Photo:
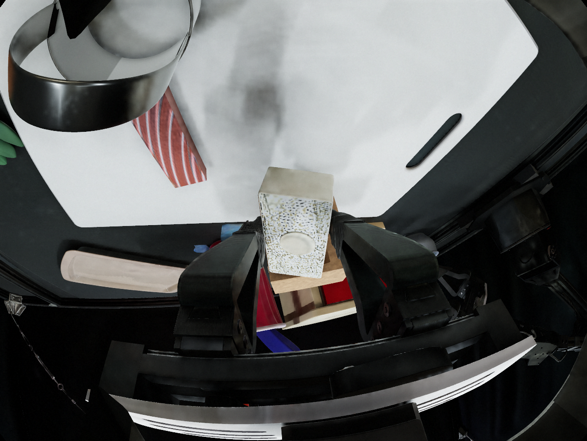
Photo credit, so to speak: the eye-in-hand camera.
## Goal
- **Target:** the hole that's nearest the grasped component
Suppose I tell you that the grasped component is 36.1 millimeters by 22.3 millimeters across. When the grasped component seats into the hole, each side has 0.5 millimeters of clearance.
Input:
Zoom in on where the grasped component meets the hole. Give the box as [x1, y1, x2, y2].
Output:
[190, 130, 390, 330]
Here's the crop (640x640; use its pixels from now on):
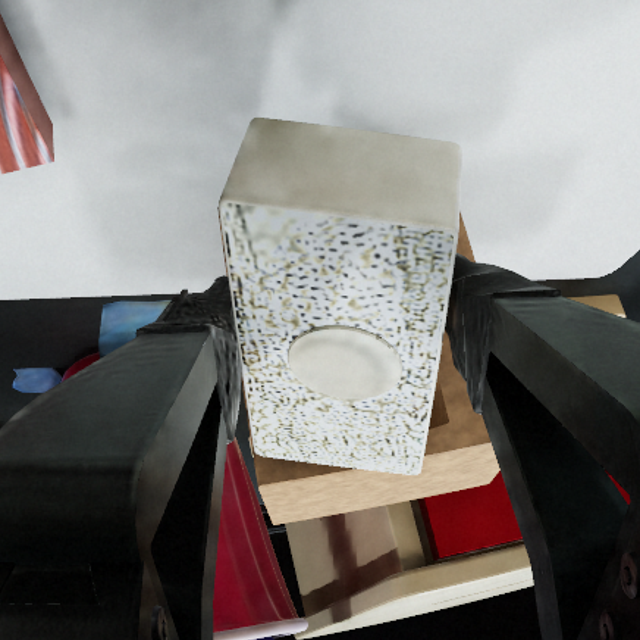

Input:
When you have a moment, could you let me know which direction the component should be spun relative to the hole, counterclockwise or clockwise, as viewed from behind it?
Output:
Counterclockwise

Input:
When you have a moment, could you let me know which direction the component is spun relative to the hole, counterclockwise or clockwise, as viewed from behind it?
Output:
Clockwise

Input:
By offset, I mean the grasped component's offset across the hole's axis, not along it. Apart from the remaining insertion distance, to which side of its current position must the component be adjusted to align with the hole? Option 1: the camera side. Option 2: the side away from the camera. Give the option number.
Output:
2

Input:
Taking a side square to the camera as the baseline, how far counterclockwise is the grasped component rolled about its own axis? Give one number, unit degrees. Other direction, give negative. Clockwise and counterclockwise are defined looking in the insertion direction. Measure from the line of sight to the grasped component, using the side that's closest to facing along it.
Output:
-8

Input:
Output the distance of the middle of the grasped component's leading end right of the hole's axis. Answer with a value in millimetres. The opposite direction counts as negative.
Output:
-4

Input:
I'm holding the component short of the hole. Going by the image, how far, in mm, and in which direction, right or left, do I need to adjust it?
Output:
4 mm, right

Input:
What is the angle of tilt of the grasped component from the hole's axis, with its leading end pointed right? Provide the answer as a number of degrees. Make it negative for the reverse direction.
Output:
2

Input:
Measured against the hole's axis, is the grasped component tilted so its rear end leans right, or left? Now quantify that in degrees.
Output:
Left, 2 degrees

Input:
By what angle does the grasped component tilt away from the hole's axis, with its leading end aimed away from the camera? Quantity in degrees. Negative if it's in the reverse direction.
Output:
-16

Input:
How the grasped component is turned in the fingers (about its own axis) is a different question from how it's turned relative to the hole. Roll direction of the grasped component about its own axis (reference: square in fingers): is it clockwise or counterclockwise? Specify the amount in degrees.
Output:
Clockwise, 14 degrees

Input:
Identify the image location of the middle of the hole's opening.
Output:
(364, 394)

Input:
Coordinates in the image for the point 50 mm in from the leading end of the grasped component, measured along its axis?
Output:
(344, 267)

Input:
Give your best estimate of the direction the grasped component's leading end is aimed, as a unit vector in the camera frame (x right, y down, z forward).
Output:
[0.01, 0.68, 0.73]

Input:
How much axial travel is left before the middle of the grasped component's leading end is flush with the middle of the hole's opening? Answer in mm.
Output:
11 mm

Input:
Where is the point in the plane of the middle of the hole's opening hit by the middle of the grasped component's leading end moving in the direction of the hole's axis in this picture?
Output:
(343, 439)

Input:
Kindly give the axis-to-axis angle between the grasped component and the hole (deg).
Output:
16 degrees
